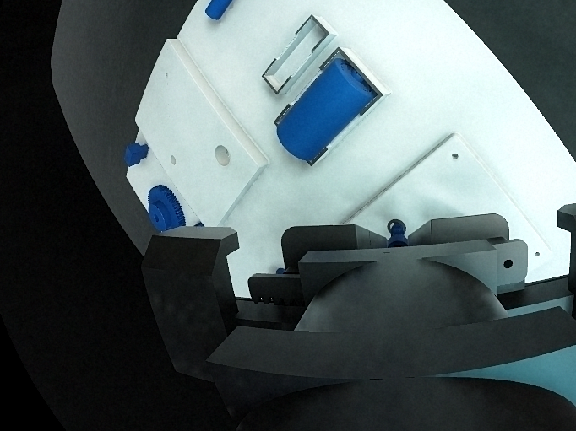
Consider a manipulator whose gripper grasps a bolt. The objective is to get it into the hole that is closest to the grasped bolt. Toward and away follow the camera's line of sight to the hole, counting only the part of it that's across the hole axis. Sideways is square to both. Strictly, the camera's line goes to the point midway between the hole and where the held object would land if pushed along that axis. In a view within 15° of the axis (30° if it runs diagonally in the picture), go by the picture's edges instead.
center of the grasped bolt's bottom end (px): (397, 229)
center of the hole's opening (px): (396, 227)
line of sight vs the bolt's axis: 25°
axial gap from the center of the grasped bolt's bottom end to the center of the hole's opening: 7.3 mm
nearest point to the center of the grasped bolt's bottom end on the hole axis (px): (394, 233)
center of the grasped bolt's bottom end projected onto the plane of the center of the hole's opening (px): (399, 224)
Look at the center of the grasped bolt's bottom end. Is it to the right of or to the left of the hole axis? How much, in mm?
right, 0.9 mm
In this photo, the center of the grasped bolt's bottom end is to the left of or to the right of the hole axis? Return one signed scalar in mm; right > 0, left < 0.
0.9
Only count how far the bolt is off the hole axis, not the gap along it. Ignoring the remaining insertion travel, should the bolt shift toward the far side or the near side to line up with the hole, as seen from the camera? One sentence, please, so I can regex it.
It should shift toward the far side.
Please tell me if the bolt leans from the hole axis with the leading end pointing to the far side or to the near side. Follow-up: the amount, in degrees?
far side, 9°
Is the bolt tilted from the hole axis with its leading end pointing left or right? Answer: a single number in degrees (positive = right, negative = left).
-10
